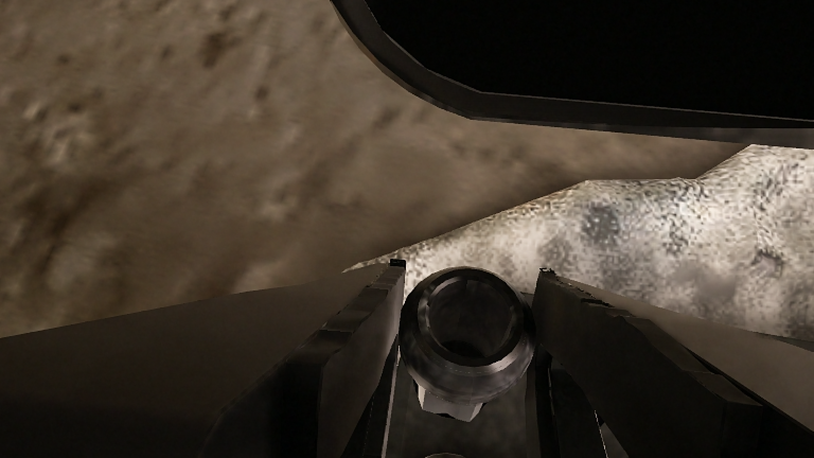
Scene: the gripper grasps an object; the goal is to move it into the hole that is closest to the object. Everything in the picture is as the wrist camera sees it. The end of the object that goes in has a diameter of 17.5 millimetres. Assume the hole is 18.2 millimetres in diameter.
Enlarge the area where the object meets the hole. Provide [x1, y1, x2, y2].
[350, 258, 550, 458]
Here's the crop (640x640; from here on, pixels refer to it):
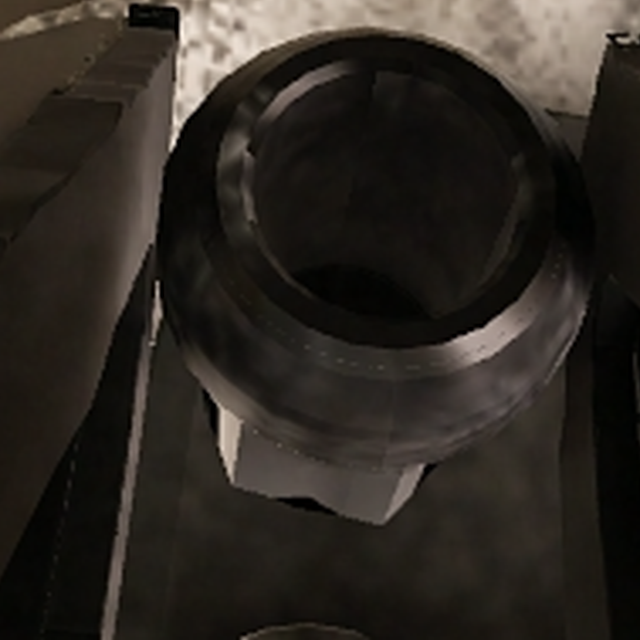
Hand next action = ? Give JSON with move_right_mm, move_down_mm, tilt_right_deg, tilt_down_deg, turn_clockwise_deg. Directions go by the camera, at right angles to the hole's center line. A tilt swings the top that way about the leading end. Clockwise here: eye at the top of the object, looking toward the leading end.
{"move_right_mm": 0.5, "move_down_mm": -2.6, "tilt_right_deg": -4, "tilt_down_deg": 13, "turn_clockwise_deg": 0}
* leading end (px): x=334, y=382
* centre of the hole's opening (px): x=333, y=375
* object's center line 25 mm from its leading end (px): x=378, y=213
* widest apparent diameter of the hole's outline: 273 px
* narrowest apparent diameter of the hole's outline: 264 px
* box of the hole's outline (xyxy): [200, 243, 466, 514]
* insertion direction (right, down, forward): [0.05, 0.32, 0.95]
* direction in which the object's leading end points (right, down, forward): [-0.02, 0.53, 0.85]
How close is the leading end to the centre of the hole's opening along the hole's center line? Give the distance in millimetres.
Can't tell exactly when looking along the axis: probably 9 to 25 mm. A side view would settle it.
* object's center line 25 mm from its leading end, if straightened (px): x=347, y=329
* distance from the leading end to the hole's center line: 3 mm
